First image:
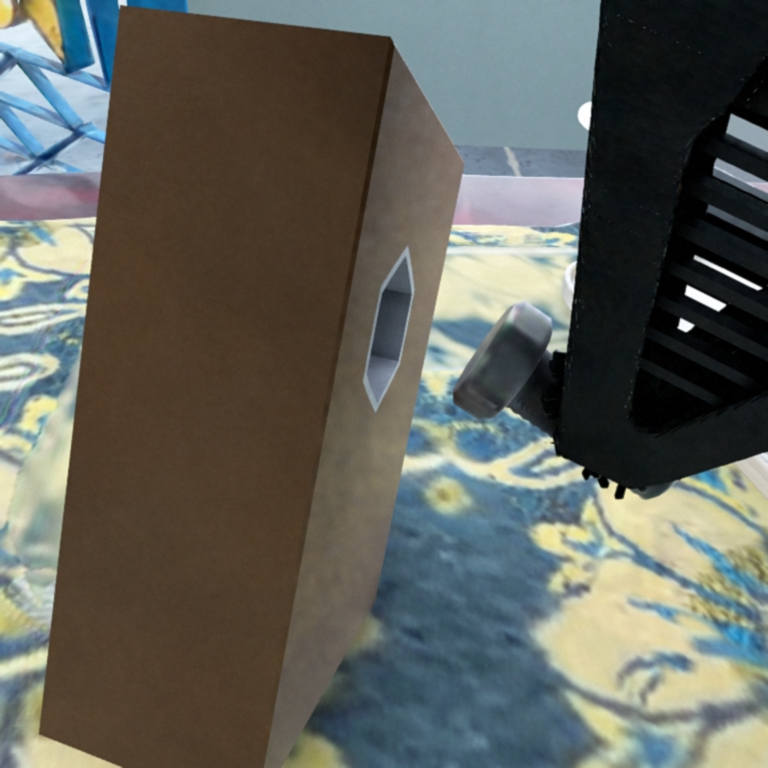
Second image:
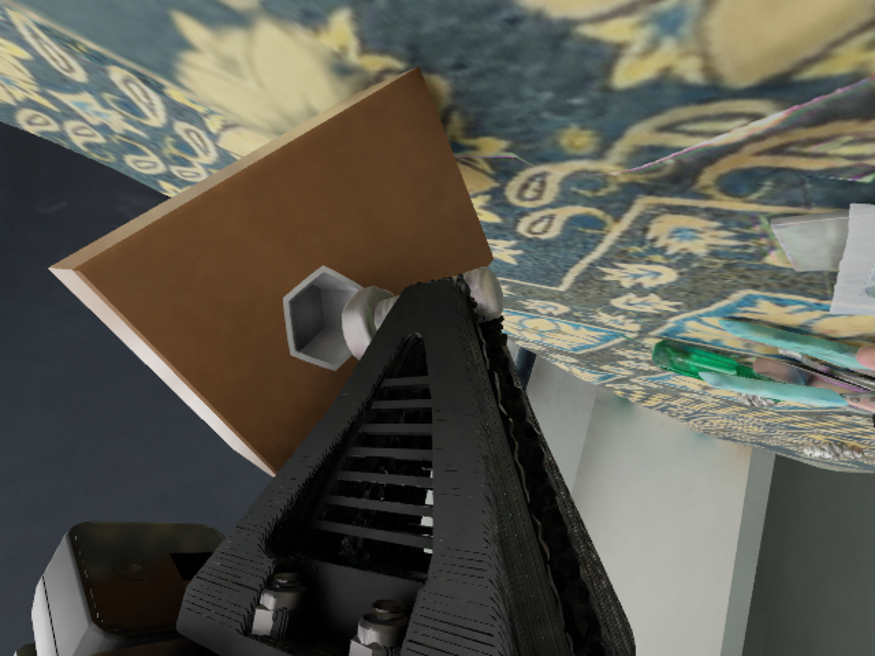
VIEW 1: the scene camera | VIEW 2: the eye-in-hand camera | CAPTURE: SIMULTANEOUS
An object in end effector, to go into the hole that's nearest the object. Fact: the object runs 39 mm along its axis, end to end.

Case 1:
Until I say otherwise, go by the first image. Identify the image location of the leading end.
(481, 348)

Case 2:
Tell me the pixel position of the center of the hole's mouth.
(391, 330)

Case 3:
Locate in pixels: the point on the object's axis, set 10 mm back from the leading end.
(529, 380)

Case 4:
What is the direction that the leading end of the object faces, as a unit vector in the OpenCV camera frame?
[-0.83, -0.56, 0.02]

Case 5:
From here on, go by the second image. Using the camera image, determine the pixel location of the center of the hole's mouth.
(329, 319)

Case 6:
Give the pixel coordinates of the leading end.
(366, 330)

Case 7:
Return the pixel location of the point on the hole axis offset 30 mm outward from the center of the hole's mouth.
(396, 330)

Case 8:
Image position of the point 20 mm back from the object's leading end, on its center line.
(427, 311)

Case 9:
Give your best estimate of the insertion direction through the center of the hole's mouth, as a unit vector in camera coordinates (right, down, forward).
[-0.72, -0.10, 0.69]

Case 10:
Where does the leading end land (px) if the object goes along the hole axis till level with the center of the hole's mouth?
(331, 324)

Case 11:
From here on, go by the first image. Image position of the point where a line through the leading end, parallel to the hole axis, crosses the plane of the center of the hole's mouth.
(389, 328)

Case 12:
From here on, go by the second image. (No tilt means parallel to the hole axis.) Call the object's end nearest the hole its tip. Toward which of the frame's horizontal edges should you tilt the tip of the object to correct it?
Toward the top edge

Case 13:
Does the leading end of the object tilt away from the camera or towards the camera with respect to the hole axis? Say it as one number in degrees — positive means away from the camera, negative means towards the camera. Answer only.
-11

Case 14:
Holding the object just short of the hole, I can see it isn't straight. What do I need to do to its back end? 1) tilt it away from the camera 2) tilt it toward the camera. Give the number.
2

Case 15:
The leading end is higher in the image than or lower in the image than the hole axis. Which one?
Lower

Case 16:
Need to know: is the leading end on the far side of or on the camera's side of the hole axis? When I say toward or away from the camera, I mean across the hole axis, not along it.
Far side

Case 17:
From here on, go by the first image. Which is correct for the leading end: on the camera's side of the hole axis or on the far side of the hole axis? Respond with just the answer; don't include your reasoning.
Camera's side
